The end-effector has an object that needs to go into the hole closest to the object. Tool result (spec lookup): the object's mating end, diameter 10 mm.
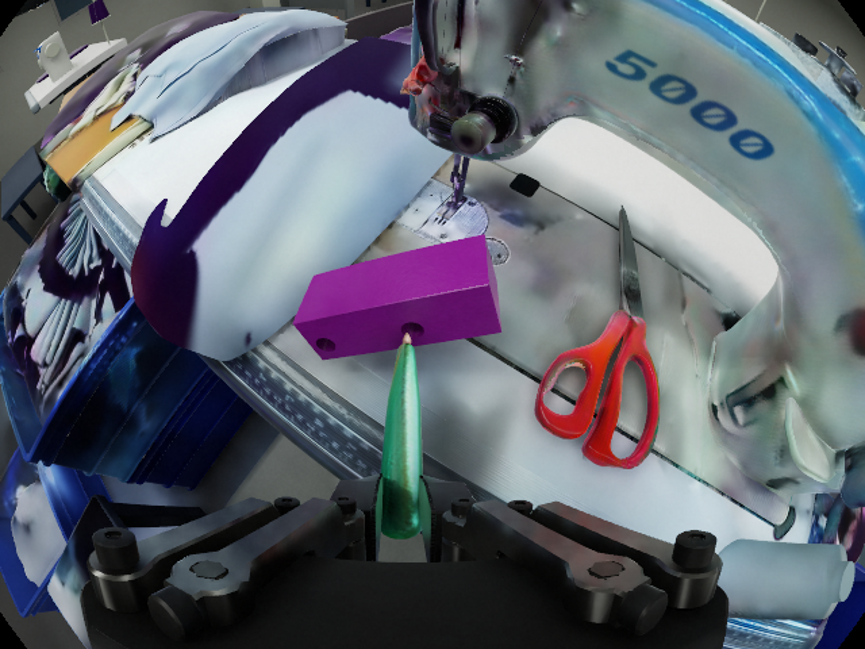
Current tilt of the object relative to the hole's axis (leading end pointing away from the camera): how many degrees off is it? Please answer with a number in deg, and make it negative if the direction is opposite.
-7.2
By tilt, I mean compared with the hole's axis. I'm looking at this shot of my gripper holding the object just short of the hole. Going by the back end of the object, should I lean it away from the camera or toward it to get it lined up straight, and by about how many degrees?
Toward the camera, 7.2°
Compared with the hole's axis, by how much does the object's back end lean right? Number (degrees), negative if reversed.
4.6
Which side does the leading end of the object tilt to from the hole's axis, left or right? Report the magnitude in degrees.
4.6° left
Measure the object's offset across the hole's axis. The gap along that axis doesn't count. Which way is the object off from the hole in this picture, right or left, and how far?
Left, 2.4 mm
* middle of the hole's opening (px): (412, 330)
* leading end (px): (407, 333)
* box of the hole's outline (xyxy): [400, 322, 424, 337]
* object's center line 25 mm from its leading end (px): (405, 379)
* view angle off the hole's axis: 48.8°
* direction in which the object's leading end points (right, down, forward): [0.00, -0.82, 0.57]
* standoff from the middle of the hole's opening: 2.1 mm
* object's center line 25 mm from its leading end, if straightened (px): (401, 375)
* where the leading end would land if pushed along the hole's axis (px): (407, 329)
